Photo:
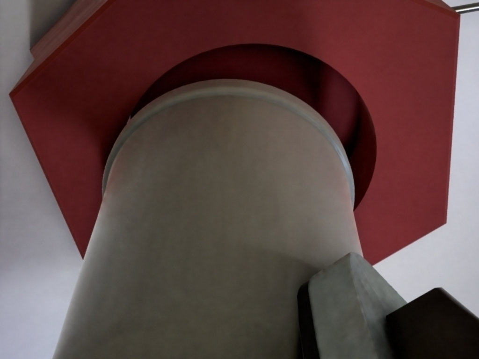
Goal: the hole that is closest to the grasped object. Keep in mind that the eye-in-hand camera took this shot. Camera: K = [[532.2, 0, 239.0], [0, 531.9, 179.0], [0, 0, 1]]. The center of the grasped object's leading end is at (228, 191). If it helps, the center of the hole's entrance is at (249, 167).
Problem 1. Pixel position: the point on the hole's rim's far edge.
(255, 261)
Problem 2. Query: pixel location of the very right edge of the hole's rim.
(376, 156)
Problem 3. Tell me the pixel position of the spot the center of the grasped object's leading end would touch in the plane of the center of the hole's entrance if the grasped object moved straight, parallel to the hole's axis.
(228, 177)
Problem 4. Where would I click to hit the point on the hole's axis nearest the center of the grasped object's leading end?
(251, 180)
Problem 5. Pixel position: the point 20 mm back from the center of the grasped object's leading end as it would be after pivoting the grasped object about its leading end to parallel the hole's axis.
(232, 264)
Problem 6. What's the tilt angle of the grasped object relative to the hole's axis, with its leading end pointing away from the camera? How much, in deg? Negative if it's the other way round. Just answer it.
+3
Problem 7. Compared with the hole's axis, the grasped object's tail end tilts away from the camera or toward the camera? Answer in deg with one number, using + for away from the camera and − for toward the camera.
-3
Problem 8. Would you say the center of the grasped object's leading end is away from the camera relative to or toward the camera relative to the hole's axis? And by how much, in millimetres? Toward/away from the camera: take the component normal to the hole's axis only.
2.0 mm away
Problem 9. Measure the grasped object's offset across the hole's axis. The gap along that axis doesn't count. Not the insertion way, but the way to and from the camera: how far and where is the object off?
2.0 mm too far from the camera
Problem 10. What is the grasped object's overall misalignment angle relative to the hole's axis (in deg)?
4
